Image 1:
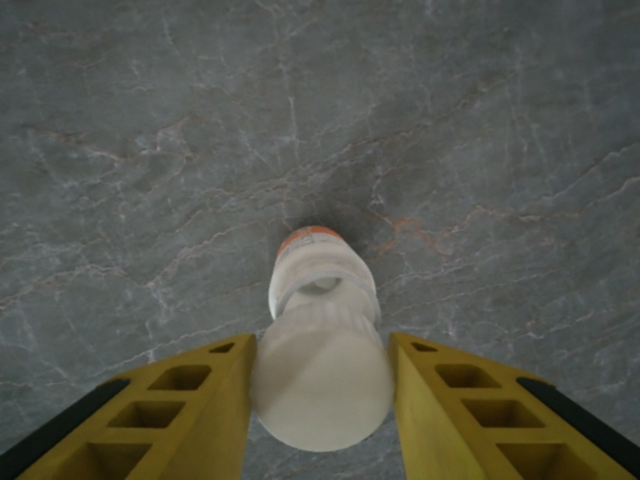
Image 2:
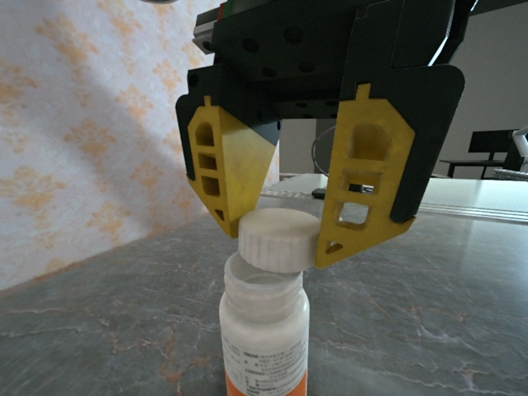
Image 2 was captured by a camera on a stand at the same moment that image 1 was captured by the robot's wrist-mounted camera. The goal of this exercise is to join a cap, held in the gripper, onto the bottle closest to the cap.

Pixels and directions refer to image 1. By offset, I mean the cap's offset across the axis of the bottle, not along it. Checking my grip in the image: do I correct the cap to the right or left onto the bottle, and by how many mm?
Right, 5.0 mm
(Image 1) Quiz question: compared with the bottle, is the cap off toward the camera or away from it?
Away from it
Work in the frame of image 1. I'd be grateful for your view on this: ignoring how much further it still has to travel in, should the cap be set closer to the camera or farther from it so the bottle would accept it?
closer
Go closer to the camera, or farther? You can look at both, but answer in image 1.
Closer.
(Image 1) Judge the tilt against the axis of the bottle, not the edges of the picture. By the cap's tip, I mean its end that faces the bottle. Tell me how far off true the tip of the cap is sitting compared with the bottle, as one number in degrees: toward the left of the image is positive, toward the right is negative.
-3°
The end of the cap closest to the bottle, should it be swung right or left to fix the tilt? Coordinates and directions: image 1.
It should be swung left.
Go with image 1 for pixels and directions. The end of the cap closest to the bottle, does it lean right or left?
It leans right.
